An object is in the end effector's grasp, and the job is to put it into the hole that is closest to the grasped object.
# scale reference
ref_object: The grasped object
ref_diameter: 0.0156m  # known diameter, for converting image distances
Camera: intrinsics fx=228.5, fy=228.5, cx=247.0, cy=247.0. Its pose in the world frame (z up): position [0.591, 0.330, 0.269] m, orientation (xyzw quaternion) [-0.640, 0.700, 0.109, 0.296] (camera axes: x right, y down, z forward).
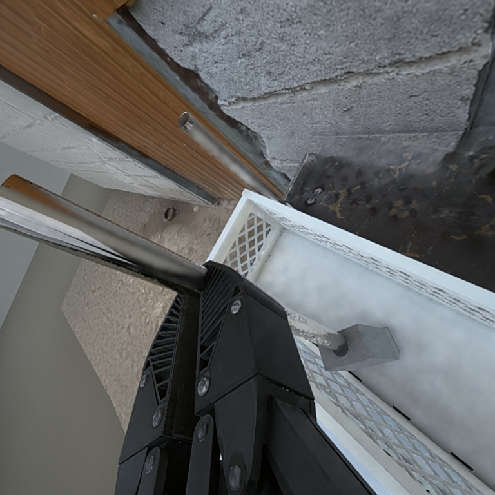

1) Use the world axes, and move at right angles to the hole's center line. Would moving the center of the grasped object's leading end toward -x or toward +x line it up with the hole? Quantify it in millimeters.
4.5 mm -x
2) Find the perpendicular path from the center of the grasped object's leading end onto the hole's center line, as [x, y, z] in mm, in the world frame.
[-4.5, -0.9, 0.9]
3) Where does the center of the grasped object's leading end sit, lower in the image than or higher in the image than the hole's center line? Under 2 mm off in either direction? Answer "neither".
Higher
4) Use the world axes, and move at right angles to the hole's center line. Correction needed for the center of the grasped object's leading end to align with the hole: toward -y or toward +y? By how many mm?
0.9 mm -y
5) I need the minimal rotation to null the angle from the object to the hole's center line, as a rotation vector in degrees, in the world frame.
[-12, -6, 4]
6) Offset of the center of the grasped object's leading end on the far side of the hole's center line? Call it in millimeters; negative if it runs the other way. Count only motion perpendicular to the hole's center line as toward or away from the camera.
1.1
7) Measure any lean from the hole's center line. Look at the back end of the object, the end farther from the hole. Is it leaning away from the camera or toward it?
Toward it
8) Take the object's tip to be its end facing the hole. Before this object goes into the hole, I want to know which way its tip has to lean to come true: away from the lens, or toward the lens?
Toward the lens
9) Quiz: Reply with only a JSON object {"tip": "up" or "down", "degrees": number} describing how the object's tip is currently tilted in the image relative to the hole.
{"tip": "down", "degrees": 7}
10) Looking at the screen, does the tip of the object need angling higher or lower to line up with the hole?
Higher
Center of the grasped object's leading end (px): (336, 341)
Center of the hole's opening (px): (339, 346)
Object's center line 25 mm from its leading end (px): (324, 336)
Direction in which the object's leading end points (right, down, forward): [0.65, 0.43, 0.63]
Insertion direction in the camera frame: [0.81, 0.28, 0.52]
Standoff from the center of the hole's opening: 2.9 mm
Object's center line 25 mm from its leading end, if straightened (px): (318, 339)
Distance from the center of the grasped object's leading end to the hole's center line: 4.7 mm
